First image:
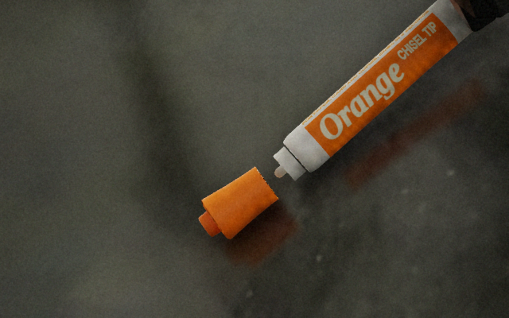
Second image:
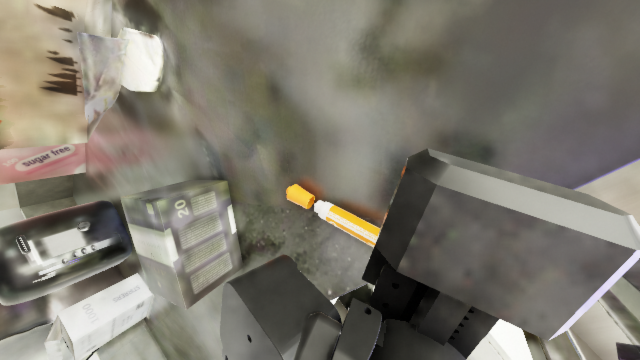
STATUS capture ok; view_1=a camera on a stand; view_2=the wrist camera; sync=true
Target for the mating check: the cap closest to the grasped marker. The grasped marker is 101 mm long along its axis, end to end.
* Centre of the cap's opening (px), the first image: (266, 182)
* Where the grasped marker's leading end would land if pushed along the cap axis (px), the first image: (266, 182)
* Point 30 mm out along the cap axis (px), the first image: (331, 135)
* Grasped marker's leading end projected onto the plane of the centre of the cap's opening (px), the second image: (310, 202)
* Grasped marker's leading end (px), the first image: (275, 176)
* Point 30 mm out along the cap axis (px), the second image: (336, 217)
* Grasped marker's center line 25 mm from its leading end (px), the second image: (335, 215)
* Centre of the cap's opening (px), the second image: (310, 202)
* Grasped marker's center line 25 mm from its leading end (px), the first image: (325, 131)
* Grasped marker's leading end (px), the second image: (314, 204)
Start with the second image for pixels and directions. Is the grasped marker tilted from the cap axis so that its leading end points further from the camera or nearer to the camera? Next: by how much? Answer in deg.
6° further
